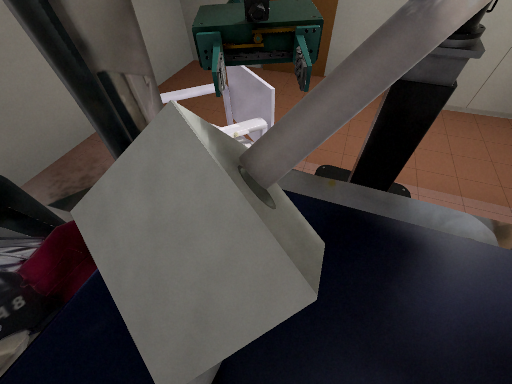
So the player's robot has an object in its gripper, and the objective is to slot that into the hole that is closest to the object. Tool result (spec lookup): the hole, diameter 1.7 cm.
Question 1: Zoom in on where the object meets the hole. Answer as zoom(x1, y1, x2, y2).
zoom(210, 60, 390, 240)
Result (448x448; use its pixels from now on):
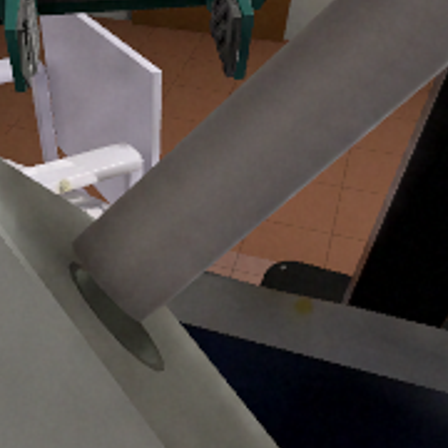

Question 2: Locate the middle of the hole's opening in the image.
[118, 315]

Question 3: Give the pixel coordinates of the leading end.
[108, 281]

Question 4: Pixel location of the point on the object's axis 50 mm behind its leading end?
[398, 25]

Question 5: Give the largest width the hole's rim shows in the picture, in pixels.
123 px

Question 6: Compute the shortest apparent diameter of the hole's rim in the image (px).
26 px

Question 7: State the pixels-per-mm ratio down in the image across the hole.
7.1

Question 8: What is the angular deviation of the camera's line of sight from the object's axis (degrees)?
80°

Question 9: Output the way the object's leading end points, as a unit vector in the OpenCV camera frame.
[-0.74, 0.63, 0.22]

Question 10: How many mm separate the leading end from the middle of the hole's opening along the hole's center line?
1 mm

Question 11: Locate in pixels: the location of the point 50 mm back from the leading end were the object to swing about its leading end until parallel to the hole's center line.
[400, 24]

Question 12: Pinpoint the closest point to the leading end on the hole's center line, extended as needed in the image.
[125, 309]

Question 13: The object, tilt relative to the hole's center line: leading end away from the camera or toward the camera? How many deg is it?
toward, 1°

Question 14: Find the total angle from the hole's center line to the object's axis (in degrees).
1°
